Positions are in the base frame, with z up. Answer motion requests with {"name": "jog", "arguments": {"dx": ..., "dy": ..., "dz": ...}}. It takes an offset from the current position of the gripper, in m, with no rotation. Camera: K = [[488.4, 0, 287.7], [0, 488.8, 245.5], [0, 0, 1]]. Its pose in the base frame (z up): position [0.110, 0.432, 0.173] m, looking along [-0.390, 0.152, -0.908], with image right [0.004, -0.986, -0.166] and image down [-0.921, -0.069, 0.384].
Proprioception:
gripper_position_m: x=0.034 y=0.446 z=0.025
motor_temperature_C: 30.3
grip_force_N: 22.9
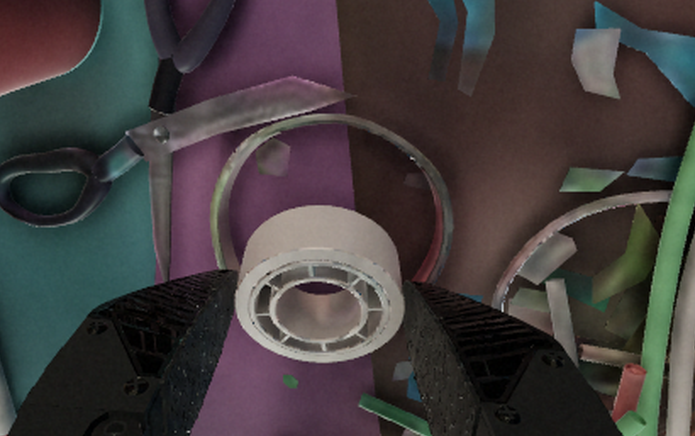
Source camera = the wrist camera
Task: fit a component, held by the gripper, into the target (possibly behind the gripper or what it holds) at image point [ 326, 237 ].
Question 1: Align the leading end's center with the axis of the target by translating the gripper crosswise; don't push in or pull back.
{"name": "jog", "arguments": {"dx": 0.006, "dy": -0.001, "dz": 0.000}}
